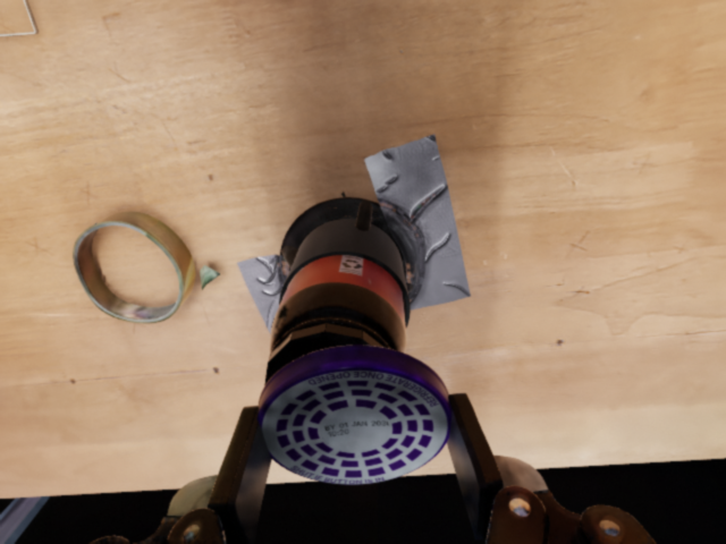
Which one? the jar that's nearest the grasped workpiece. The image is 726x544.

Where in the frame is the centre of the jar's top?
(331, 388)
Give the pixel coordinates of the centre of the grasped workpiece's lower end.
(354, 412)
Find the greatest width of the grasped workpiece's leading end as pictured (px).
192
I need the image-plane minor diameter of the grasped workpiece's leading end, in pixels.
121
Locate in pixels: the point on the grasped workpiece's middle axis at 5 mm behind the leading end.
(355, 425)
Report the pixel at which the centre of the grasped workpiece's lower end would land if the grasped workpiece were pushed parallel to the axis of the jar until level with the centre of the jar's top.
(358, 358)
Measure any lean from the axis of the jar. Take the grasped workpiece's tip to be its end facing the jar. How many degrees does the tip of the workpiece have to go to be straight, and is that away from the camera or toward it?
8°, away from the camera
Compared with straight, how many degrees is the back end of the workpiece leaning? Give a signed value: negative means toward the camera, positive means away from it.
+8°
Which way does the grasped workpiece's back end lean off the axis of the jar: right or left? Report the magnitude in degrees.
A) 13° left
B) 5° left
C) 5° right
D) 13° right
C
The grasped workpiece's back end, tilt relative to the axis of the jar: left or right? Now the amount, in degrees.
5° right
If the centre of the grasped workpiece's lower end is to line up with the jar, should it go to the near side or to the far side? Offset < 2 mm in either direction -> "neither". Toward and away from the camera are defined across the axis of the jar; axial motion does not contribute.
far side
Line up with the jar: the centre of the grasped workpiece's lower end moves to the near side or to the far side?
far side
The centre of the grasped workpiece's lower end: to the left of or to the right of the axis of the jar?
right
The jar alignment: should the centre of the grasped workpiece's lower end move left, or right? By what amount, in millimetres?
10 mm left
